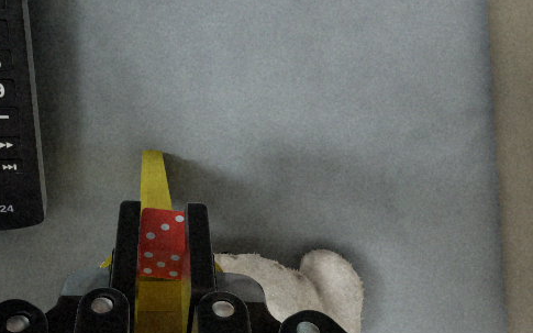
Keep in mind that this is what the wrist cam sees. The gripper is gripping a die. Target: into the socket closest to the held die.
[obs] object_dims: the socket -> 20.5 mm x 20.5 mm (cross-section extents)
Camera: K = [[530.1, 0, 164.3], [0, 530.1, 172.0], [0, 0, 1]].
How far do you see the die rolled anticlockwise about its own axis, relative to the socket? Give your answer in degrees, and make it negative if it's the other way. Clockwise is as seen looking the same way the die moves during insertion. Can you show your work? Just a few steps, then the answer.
Across its leading end, its midline runs from (138, 256) to (187, 262)
Matched to the socket, that would run from (138, 259) to (187, 258)
So it's rolled about 9° clockwise
Final answer: -9
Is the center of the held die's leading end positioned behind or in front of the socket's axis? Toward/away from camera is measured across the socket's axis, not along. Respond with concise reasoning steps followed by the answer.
Leading end at (162, 259), socket at (161, 285)
Gap along the axis ≈ 9.4 mm
Pushed straight in, it lands at (161, 279)
Its miss has a component of 5.5 px away from the viewer
Scale that way ≈ 2.33 px/mm
Offset = 5.5 / 2.33 = 2.4 mm
Final answer: behind
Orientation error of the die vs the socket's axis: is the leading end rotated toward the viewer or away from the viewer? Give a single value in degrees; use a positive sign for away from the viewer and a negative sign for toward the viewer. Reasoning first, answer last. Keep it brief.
Leading end at (162, 259)
10 mm back along its center line: (164, 239)
If it were straight, that would be at (164, 235)
The difference has a component of 3.1 px toward the viewer
At about 2.26 px/mm, that's 3.1 / 2.26 = 1.4 mm
Its rear end leans asin(1.4 / 10) = 8° that way, so its leading end points away from the viewer
Final answer: 8
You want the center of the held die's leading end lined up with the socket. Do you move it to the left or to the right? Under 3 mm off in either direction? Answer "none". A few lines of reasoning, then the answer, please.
Leading end at (162, 259), socket at (161, 285)
Gap along the axis ≈ 9.4 mm
Pushed straight in, it lands at (161, 279)
Its miss has a component of 0.6 px to the left
Scale that way ≈ 3.09 px/mm
Offset = 0.6 / 3.09 = 0.2 mm
Final answer: none
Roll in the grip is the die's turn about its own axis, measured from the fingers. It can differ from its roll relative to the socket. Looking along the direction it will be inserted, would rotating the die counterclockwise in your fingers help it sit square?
Yes
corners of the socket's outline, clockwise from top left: (129, 262), (190, 262), (196, 310), (130, 311)
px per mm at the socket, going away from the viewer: 2.4
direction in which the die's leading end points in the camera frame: [-0.05, 0.72, 0.69]
